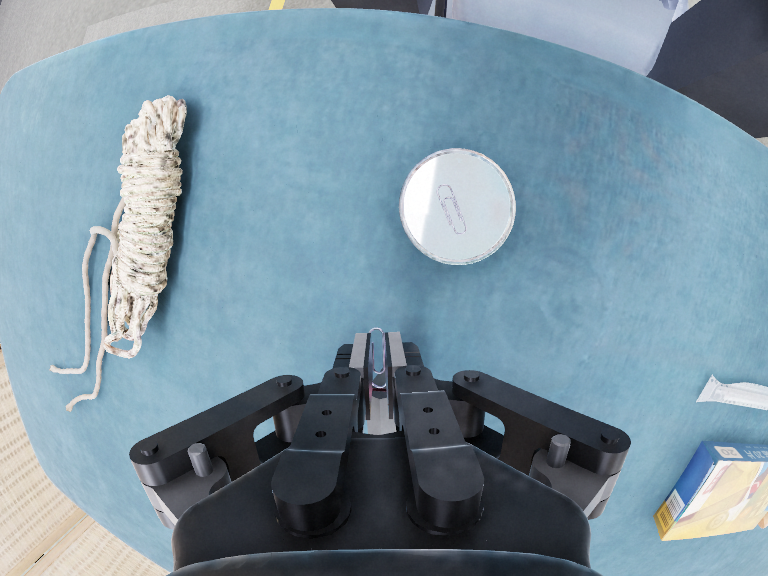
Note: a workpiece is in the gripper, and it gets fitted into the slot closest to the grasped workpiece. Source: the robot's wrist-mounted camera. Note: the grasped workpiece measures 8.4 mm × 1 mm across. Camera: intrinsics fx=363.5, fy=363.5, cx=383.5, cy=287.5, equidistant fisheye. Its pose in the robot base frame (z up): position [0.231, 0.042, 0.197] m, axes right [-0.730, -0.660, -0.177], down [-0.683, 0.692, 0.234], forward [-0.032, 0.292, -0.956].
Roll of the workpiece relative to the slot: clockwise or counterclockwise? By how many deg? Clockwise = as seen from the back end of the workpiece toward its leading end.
2° clockwise
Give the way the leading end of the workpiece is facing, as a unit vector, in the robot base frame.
[-0.71, 0.69, 0.14]
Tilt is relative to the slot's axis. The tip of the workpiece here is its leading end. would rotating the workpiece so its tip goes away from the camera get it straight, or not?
yes
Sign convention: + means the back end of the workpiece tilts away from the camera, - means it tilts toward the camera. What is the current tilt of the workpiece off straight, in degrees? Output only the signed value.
+8
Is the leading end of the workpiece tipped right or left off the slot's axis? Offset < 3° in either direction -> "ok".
ok
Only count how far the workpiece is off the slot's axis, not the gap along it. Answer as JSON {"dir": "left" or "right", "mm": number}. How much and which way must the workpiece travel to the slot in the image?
{"dir": "right", "mm": 1.7}
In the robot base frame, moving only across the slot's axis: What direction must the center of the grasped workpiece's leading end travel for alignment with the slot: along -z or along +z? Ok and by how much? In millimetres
0.6 mm -z
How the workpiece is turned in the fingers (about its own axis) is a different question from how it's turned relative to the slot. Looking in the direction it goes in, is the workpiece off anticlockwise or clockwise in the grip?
clockwise
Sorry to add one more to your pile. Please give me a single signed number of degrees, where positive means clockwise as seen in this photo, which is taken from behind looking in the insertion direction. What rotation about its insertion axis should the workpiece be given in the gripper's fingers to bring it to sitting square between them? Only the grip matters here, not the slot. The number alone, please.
-13
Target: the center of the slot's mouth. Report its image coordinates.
(383, 389)
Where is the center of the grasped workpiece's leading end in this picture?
(379, 388)
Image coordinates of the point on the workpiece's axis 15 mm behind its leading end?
(378, 357)
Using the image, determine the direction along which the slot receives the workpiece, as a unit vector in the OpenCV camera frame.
[0.04, 0.97, 0.23]
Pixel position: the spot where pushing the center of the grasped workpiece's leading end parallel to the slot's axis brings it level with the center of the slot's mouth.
(379, 390)
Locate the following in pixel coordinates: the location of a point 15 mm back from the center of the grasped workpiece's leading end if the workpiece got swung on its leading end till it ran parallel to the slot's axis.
(377, 358)
